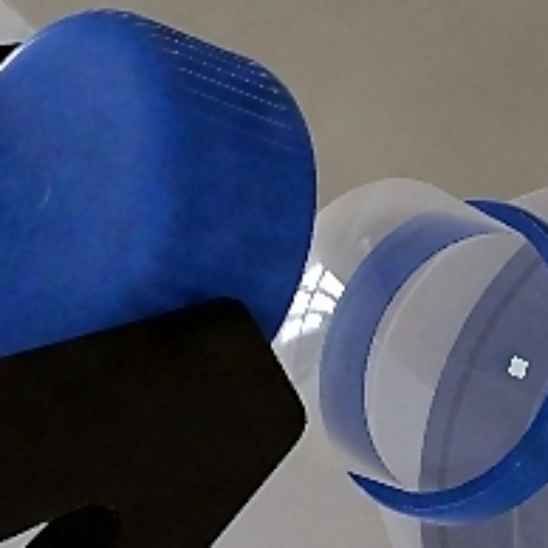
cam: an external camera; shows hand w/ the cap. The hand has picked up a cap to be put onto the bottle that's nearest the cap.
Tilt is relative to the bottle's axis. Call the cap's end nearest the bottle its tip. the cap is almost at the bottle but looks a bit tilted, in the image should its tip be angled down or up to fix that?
its tip should be angled down.

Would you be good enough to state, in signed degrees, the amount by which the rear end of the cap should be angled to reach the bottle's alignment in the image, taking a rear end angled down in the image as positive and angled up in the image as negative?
-3°

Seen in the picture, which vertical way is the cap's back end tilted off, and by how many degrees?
Down, 3°

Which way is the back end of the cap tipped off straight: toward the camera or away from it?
The back end is tipped away from the camera.
